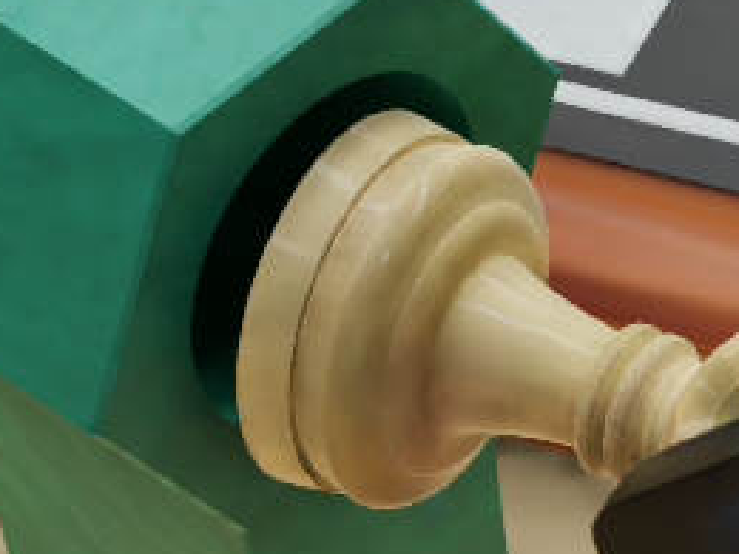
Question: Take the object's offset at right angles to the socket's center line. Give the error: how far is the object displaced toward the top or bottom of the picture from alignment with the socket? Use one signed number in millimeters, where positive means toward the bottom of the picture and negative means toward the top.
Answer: +3 mm
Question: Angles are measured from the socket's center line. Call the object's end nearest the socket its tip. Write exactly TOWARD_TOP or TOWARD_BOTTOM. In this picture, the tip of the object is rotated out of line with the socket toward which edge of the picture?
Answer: TOWARD_BOTTOM
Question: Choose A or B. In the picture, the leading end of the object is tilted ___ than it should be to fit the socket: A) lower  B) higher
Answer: A
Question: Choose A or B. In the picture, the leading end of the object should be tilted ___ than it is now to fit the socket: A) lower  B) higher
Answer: B
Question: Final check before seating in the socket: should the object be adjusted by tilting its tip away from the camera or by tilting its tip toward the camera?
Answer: It should be adjusted by tilting its tip 6° away from the camera.
